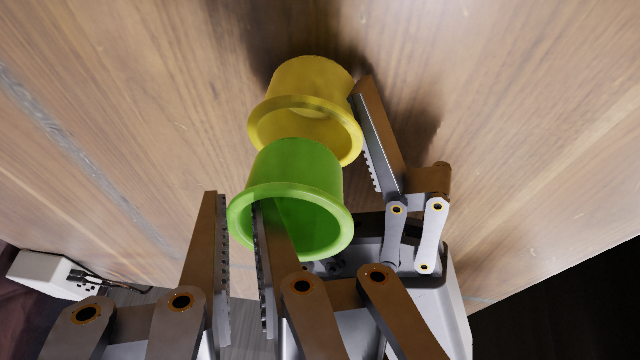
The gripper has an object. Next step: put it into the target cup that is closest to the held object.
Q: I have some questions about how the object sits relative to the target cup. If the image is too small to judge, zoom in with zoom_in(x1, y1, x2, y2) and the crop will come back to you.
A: zoom_in(200, 40, 450, 290)
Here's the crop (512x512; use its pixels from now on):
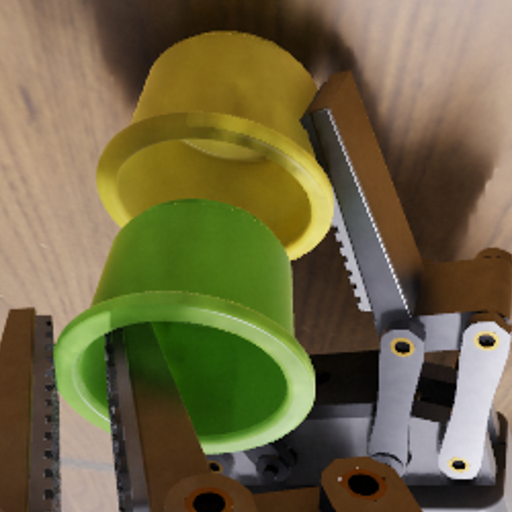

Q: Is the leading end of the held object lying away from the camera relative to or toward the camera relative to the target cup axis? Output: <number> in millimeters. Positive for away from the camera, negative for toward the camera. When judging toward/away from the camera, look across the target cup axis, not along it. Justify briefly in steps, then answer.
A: Leading end at [202, 259], target cup at [212, 206]
Gap along the axis ≈ 14.2 mm
Pushed straight in, it lands at [211, 207]
Its miss has a component of 1.0 px away from the camera
Scale that way ≈ 2.54 px/mm
Offset = 1.0 / 2.54 = 0.4 mm
Answer: 0.4

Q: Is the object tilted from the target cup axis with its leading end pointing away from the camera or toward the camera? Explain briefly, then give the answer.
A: If it were straight, the object would be seen about 58° from end-on
It's seen about 47° from end-on
Its rear end leans 58 - 47 = 11° toward the camera, so its leading end points away from the camera
Answer: Away

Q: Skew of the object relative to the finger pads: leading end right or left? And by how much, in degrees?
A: Right, 15 deg

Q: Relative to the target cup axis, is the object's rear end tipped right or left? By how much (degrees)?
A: Right, 1 deg

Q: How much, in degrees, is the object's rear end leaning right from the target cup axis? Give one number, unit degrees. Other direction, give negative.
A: 1

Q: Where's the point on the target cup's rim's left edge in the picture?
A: [114, 188]

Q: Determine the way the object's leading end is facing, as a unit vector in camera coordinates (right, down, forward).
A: [0.07, -0.75, 0.66]

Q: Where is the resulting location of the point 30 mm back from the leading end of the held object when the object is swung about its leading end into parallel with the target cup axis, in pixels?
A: [179, 384]
